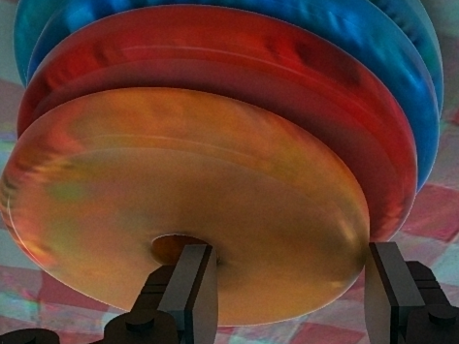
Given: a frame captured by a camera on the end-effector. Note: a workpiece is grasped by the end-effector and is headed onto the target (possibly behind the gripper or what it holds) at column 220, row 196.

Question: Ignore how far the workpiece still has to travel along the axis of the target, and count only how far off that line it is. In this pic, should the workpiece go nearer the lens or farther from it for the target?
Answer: Nearer
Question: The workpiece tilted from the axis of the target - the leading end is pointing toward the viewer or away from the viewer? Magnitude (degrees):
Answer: 0 deg
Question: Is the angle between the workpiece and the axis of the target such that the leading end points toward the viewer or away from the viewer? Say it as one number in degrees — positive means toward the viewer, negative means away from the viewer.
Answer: 0
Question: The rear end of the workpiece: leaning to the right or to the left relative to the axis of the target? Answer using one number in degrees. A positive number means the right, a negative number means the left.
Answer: 0
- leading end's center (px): x=195, y=203
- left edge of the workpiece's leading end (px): x=22, y=169
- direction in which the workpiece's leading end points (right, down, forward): [0.07, -0.78, 0.62]
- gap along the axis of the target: 0.7 mm
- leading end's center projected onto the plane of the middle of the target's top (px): x=196, y=201
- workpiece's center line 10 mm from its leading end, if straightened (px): x=188, y=237
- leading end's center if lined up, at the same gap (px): x=219, y=198
